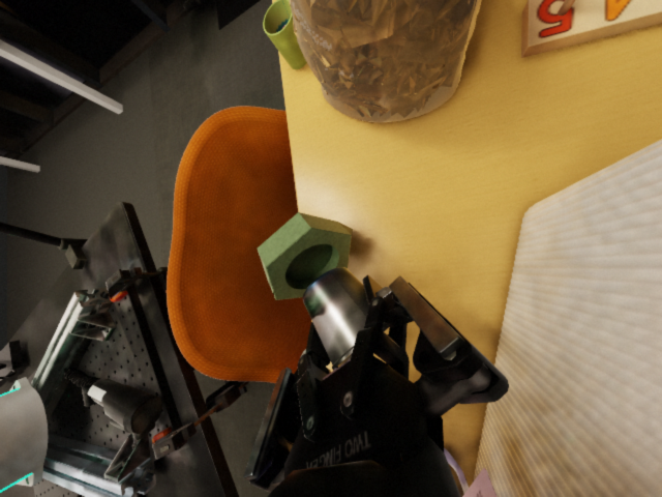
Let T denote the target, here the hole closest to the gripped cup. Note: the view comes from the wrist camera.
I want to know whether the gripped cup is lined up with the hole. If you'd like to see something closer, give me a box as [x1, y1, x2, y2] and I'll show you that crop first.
[260, 210, 390, 340]
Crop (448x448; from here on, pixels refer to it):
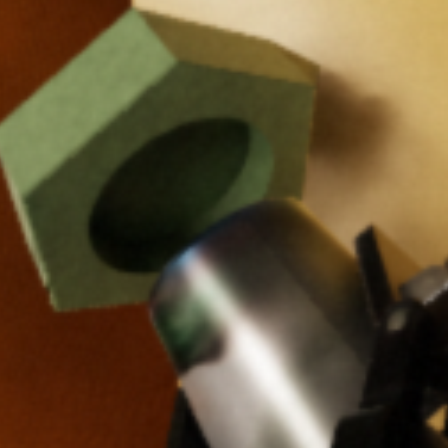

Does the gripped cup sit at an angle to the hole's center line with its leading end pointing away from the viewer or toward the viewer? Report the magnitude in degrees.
10° toward

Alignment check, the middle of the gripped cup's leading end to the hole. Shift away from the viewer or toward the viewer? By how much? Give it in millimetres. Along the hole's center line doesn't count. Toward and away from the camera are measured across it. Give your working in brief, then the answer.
Leading end at (226, 257), hole at (186, 200)
Gap along the axis ≈ 10.7 mm
Pushed straight in, it lands at (209, 231)
Its miss has a component of 38.2 px away from the viewer
Scale that way ≈ 2.04 px/mm
Offset = 38.2 / 2.04 = 18.7 mm
=> 18.7 mm toward
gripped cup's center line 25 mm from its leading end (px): (276, 329)
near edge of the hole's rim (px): (147, 142)
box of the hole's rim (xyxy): [89, 117, 272, 273]
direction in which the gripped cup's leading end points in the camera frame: [-0.55, -0.68, 0.48]
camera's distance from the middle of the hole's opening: 18.7 cm
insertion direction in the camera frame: [-0.50, -0.60, 0.63]
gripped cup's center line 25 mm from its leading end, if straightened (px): (272, 325)
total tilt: 10°
